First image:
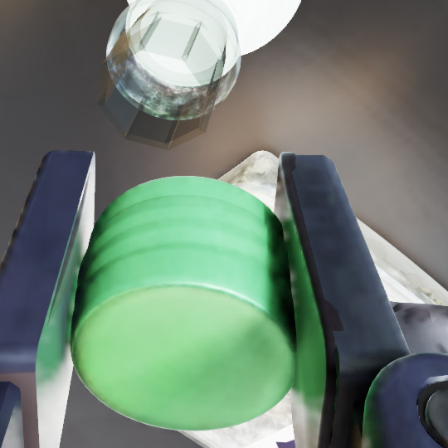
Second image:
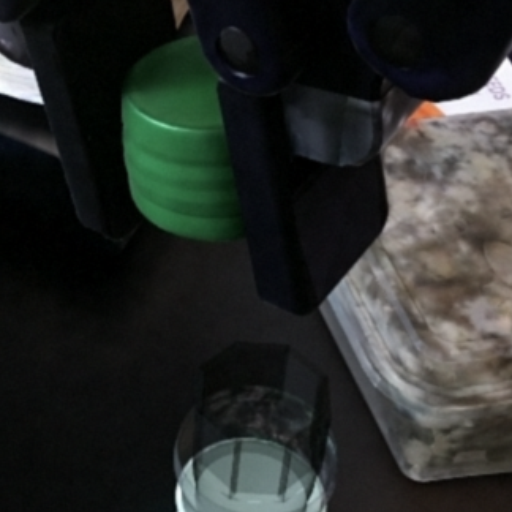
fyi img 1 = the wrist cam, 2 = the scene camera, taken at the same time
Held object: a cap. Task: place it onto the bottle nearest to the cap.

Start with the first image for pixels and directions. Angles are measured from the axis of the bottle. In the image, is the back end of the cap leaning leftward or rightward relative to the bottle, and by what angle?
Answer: Rightward, 7°
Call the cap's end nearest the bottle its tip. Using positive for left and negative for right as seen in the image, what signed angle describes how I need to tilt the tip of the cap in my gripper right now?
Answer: -7°
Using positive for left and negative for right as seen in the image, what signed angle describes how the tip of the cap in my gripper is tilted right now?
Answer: 7°
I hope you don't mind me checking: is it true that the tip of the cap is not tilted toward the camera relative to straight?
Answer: Yes
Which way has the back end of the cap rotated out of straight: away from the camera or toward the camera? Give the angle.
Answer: Toward the camera, 2°
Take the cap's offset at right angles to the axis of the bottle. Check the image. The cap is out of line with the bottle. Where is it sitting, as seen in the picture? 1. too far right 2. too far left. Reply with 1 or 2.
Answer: 1
